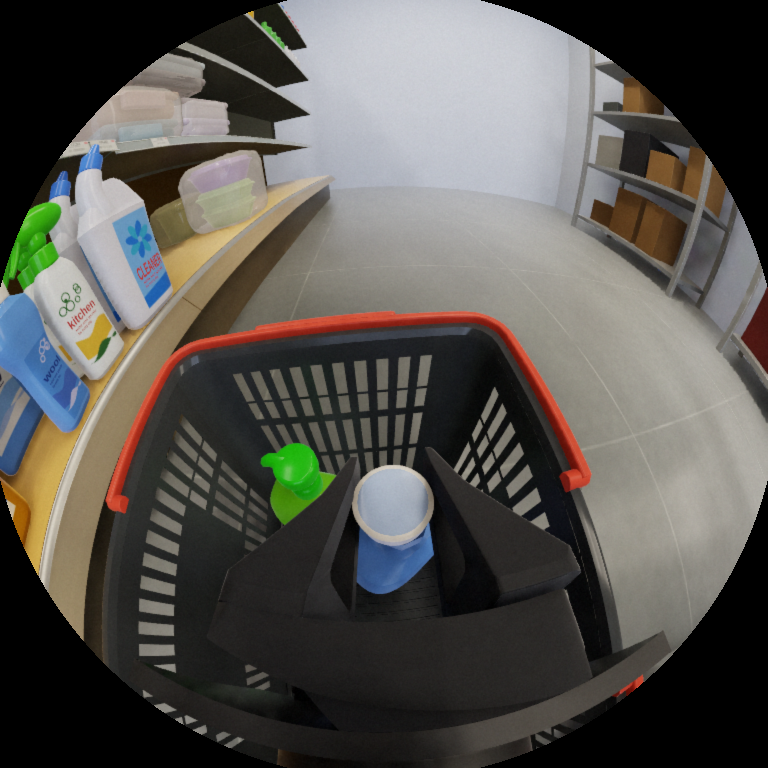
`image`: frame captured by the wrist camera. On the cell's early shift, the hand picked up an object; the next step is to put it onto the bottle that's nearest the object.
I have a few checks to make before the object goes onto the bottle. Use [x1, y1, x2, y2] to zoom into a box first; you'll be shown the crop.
[340, 440, 460, 560]
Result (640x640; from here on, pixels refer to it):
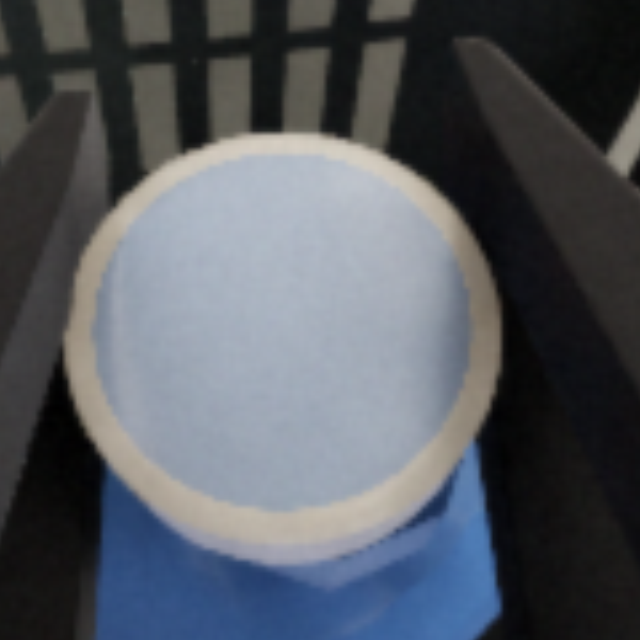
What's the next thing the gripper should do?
Swing the object's upper end 4.6 deg toward the top of the picture, pivoting on its bottom. Move the object 4 mm to the right and 2 mm toward the bottom of the picture. Then push it straight on.
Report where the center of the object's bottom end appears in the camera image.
(286, 386)
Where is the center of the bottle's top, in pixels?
(331, 418)
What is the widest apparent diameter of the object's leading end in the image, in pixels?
368 px
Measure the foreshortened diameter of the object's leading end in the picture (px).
346 px
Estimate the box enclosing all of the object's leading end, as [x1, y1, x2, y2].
[103, 216, 470, 564]
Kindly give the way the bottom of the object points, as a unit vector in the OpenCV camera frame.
[0.04, 0.62, 0.79]
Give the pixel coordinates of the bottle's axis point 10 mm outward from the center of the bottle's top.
(335, 386)
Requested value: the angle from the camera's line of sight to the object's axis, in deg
11.1 deg
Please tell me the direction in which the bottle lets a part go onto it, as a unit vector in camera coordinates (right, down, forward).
[0.02, 0.68, 0.74]
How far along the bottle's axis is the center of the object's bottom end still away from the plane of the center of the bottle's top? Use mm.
Can't tell exactly from nearly end-on: about 0 to 12 mm. A side view would settle it.
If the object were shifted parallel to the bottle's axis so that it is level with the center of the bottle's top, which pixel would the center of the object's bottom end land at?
(285, 395)
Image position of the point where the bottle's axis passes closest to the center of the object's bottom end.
(332, 409)
